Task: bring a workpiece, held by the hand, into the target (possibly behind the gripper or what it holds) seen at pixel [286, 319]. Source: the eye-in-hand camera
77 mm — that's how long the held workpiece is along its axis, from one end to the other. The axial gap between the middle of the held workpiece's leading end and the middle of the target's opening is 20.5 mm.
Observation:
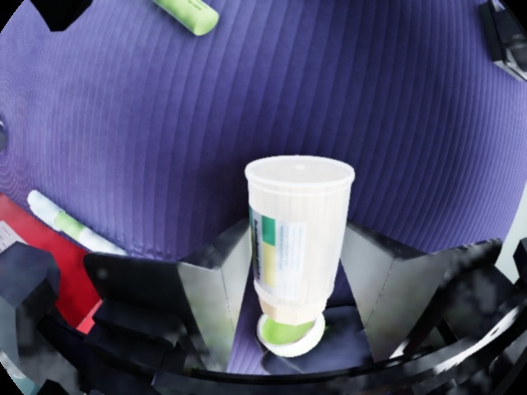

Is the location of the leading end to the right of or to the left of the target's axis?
right
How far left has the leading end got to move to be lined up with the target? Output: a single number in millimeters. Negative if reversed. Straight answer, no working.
10.9
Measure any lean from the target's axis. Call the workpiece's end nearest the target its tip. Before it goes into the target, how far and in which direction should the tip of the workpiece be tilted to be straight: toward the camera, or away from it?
15° toward the camera
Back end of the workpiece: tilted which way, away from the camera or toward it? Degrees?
Toward the camera, 15°
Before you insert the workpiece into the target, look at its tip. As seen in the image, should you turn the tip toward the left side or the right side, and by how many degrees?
The right side, 23 degrees
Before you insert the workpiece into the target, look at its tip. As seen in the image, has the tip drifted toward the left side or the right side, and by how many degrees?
The left side, 23 degrees
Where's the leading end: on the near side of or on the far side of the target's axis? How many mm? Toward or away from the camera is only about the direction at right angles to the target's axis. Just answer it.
near side, 8.5 mm
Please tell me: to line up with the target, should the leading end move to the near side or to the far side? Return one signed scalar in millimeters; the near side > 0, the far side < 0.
-8.5
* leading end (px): (292, 298)
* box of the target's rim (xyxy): [259, 296, 314, 344]
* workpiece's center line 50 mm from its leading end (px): (298, 224)
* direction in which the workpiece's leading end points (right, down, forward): [0.03, 0.92, 0.38]
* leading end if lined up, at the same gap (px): (272, 300)
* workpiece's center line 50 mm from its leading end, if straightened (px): (249, 231)
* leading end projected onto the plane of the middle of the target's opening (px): (305, 317)
